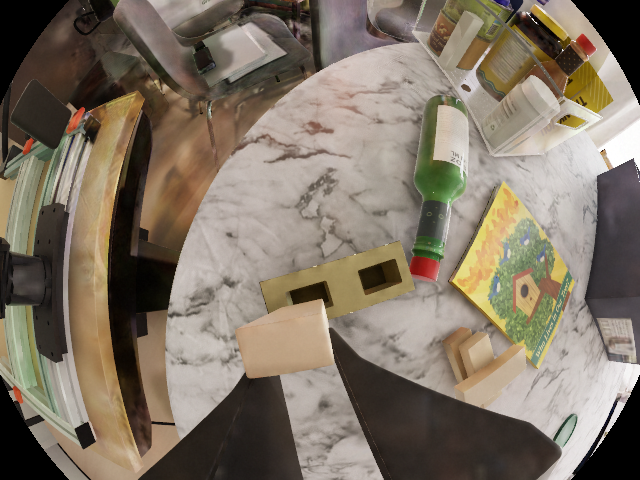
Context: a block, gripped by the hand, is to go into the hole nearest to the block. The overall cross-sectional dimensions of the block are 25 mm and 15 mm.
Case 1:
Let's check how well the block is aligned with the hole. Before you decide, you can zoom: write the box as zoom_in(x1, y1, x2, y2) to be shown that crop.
zoom_in(220, 250, 360, 390)
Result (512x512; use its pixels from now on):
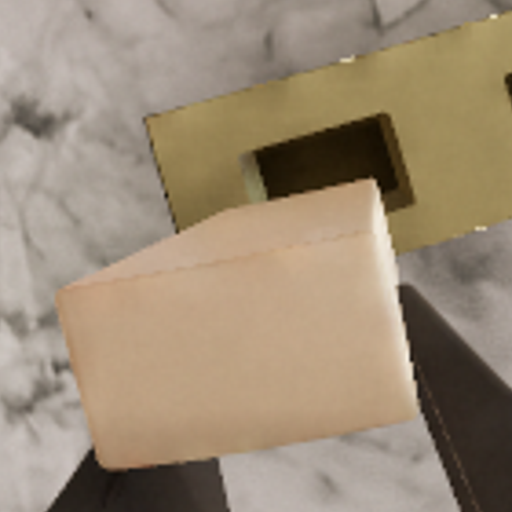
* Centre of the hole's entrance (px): [326, 180]
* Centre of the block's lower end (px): [308, 240]
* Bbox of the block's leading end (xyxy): [220, 177, 397, 301]
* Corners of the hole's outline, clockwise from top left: [236, 154], [388, 110], [417, 204], [264, 248]
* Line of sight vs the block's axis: 8.3°
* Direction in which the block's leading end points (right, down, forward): [0.01, 0.19, 0.98]

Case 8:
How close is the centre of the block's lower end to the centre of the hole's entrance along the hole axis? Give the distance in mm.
Can't tell exactly when looking along the axis: roughly 0 to 13 mm. A look from the side would help.
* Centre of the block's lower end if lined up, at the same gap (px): [327, 184]
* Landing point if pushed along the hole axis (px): [309, 232]

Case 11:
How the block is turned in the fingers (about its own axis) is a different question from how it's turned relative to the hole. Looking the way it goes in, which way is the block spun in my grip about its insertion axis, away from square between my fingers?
Clockwise

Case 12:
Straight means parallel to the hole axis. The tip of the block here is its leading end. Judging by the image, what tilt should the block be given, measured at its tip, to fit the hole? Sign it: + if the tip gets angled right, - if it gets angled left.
-3.4°

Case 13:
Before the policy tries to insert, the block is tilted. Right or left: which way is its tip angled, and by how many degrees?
Right, 3.4 degrees

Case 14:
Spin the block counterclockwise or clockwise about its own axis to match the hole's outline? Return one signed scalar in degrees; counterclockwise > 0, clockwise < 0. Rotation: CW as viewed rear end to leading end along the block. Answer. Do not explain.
+3.4

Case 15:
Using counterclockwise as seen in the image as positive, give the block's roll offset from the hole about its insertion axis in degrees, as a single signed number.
-3.4

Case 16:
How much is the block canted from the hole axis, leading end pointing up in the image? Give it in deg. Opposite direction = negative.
-1.1

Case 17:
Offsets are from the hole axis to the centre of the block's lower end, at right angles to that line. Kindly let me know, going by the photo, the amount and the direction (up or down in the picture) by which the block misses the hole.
Down, 9.0 mm

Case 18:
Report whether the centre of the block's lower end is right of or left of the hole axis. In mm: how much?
Left, 3.0 mm

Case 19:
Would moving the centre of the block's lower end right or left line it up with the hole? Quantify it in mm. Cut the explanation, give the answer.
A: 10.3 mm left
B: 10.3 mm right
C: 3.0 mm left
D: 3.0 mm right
D
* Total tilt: 3.6°
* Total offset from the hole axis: 9.4 mm
